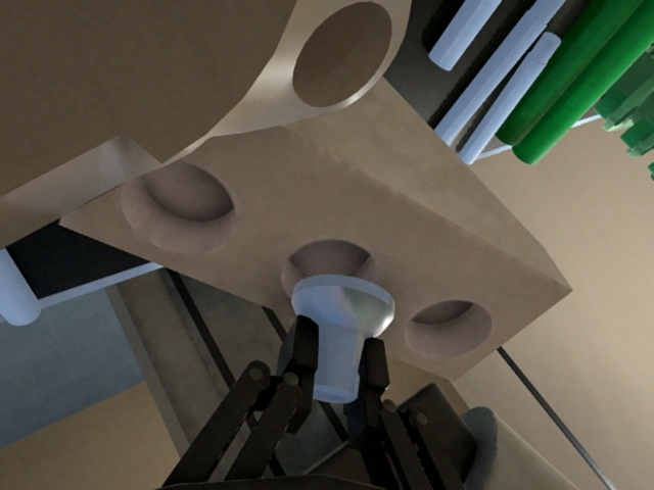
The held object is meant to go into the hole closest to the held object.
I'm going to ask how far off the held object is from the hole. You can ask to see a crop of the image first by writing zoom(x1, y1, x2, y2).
zoom(240, 220, 510, 490)
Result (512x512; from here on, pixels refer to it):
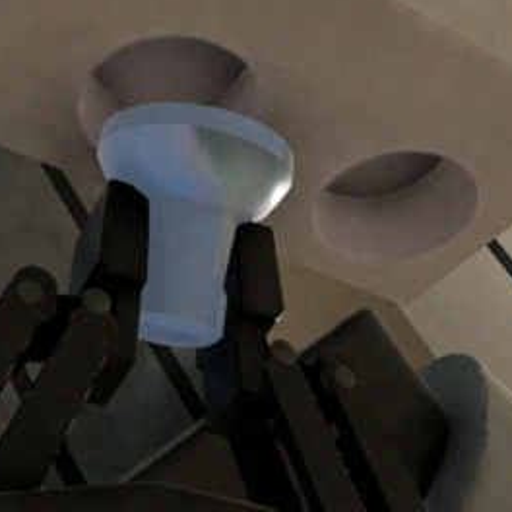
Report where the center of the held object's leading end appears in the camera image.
(196, 150)
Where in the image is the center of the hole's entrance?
(170, 109)
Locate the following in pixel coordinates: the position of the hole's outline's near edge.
(165, 35)
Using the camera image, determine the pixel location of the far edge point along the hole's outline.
(174, 174)
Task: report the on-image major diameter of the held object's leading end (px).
193 px
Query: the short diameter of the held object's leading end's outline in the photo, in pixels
83 px
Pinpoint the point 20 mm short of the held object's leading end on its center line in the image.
(179, 256)
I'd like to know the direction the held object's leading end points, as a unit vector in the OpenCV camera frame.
[0.16, -0.83, 0.53]
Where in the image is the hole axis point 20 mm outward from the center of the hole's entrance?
(173, 186)
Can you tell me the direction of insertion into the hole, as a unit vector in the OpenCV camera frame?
[-0.02, -0.61, 0.79]
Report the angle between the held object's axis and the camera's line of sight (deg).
65°
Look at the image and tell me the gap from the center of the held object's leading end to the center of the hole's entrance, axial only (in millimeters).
11 mm
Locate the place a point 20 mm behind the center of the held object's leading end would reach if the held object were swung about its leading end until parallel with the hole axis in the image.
(203, 237)
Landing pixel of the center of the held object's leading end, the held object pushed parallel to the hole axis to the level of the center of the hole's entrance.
(193, 108)
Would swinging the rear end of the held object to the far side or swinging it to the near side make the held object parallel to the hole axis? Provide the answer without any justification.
Near side
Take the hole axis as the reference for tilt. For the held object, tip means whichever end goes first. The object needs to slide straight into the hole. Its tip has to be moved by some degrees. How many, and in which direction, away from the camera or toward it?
19 degrees, away from the camera.
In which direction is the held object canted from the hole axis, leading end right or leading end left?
Right
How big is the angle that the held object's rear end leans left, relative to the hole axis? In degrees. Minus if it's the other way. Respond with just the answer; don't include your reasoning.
12
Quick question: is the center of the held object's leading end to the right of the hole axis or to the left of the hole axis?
Right
